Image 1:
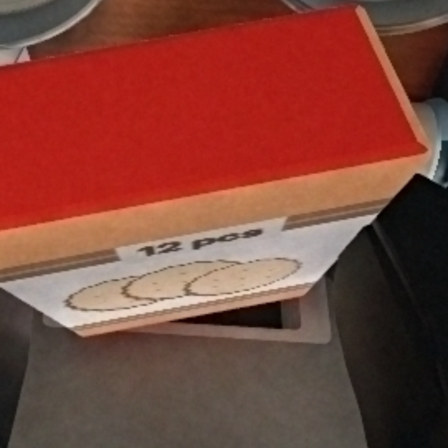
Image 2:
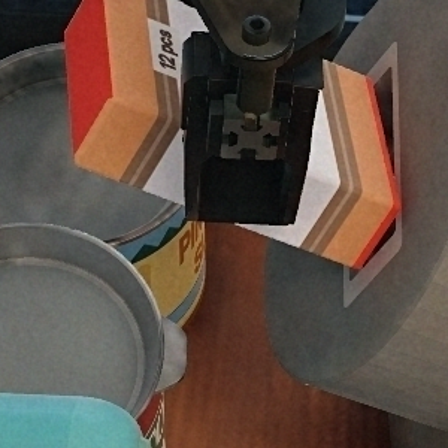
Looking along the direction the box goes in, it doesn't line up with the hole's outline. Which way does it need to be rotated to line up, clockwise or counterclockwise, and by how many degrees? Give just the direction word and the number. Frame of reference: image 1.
clockwise 14

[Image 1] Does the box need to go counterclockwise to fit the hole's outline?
No

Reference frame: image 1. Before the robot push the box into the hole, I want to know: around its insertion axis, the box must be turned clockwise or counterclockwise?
Clockwise

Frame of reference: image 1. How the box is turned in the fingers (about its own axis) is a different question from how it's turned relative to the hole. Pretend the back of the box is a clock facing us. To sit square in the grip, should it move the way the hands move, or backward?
It should move the way the hands move, 8°.

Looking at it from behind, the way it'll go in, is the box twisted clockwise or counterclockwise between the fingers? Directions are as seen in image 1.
counterclockwise

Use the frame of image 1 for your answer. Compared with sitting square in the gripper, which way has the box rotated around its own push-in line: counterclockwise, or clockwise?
It has rotated counterclockwise, by 8 degrees.
